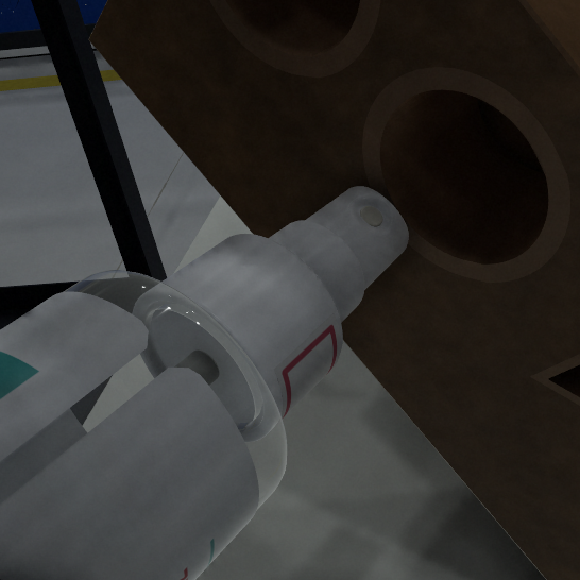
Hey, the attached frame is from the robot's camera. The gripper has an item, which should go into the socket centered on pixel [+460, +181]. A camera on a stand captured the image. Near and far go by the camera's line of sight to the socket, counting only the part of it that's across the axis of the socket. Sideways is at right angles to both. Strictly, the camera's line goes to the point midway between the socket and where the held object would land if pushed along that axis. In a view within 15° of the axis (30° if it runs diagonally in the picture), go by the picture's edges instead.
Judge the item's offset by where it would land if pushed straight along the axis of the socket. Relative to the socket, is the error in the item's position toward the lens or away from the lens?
Away from the lens
